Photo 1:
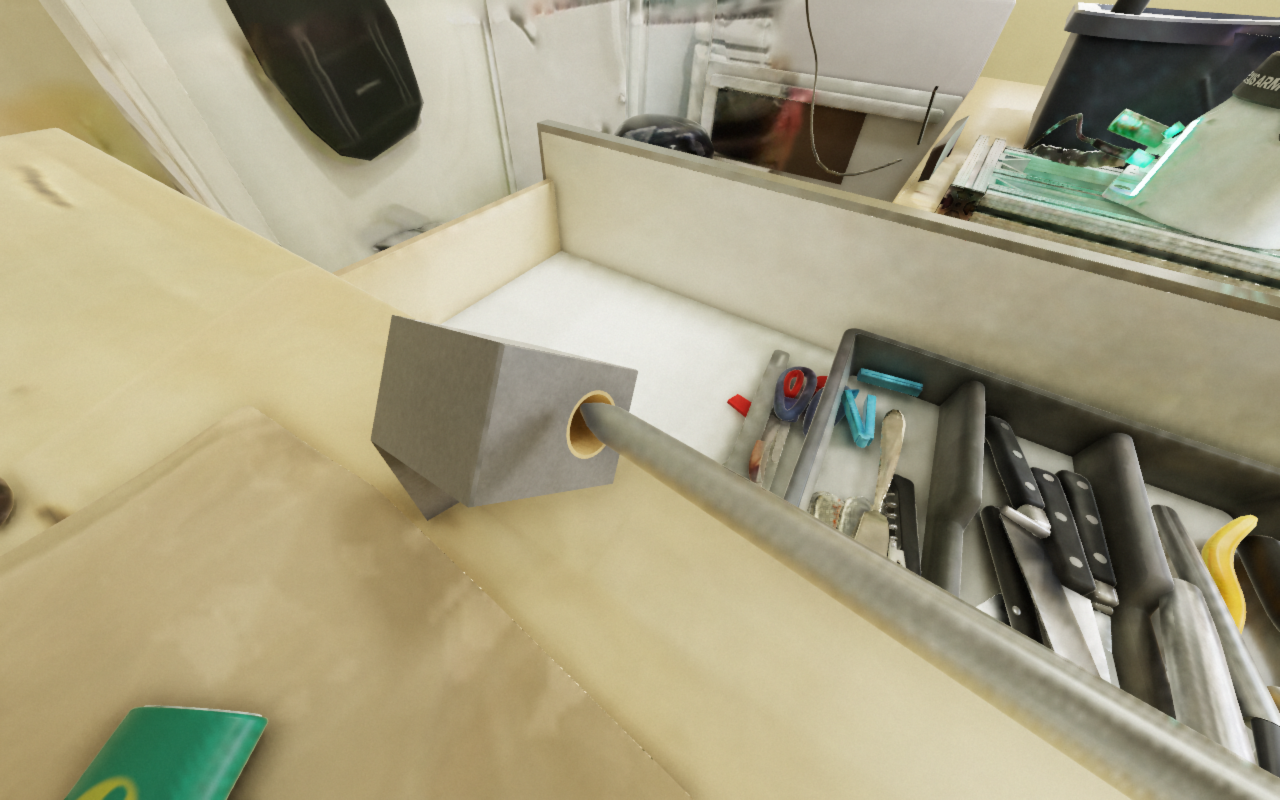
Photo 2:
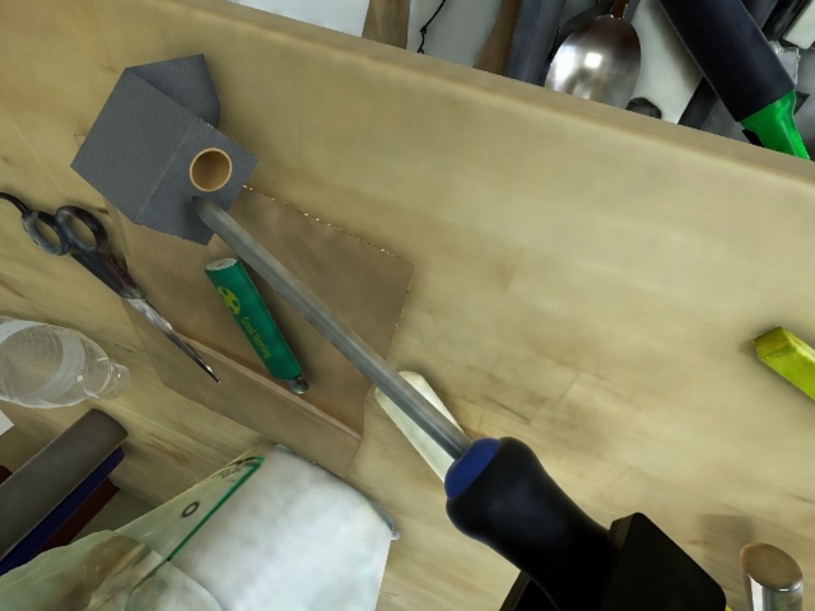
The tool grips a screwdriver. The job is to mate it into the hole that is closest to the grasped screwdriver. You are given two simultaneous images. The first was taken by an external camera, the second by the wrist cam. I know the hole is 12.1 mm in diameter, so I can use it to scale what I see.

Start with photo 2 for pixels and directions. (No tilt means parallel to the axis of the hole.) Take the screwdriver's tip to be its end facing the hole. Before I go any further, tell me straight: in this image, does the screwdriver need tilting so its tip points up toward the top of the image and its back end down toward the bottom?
No

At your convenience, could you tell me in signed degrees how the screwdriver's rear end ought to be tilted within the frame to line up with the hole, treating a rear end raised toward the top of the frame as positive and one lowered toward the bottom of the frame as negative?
+5°

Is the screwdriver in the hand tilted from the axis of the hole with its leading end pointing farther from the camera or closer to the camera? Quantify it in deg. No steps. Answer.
closer, 8°

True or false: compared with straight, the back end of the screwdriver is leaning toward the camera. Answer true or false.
false

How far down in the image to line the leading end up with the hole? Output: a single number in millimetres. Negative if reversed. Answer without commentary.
-9.4

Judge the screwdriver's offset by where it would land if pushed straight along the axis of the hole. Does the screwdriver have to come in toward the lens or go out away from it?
out

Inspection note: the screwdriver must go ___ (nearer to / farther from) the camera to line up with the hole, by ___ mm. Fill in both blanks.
Farther from, 2.7 mm
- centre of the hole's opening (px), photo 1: (592, 424)
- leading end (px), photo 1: (583, 407)
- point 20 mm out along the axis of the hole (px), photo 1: (679, 456)
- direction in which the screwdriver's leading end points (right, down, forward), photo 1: [-0.68, -0.35, 0.65]
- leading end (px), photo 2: (194, 197)
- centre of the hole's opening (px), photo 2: (211, 170)
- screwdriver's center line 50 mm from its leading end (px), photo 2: (313, 311)
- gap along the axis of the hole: 4.7 mm
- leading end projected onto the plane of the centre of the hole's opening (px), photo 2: (184, 190)
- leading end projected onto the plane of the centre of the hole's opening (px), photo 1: (564, 401)
